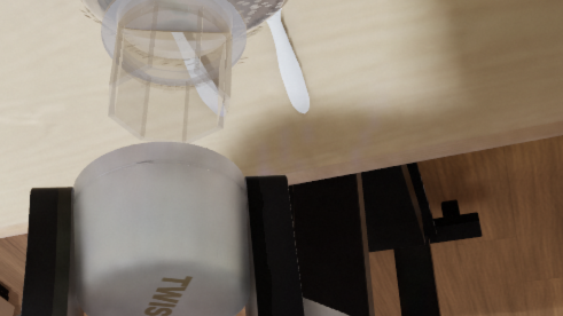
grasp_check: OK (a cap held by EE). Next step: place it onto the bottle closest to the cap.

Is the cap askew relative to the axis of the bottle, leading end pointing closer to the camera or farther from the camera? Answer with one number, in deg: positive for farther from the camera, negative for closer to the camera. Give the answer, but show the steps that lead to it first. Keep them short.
If it were straight, the cap would be seen about 57° from end-on
It's seen about 56° from end-on
Its rear end leans 57 - 56 = 1° closer to the camera, so its leading end points farther from the camera
Answer: +1

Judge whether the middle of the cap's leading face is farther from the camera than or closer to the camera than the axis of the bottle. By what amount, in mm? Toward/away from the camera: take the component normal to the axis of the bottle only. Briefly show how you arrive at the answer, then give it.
Leading end at [159, 194], bottle at [168, 107]
Gap along the axis ≈ 25.4 mm
Pushed straight on, it lands at [169, 90]
Its miss has a component of 16.6 px closer to the camera
Scale that way ≈ 3.14 px/mm
Offset = 16.6 / 3.14 = 5.3 mm
Answer: Closer, 5.3 mm

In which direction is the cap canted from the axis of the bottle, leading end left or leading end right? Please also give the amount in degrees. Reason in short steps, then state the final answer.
Leading end at [159, 194]
20 mm back along its center line: [162, 292]
If it were straight, that would be at [151, 293]
The difference has a component of 11.4 px right
At about 5.9 px/mm, that's 11.4 / 5.9 = 1.9 mm
Its rear end leans asin(1.9 / 20) = 5° that way, so its leading end points left
Answer: Left, 5 degrees

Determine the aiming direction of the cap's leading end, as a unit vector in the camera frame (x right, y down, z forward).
[-0.03, -0.82, 0.58]

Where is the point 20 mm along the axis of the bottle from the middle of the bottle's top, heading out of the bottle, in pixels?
[161, 186]

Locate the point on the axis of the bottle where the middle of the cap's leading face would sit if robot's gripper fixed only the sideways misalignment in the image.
[159, 209]
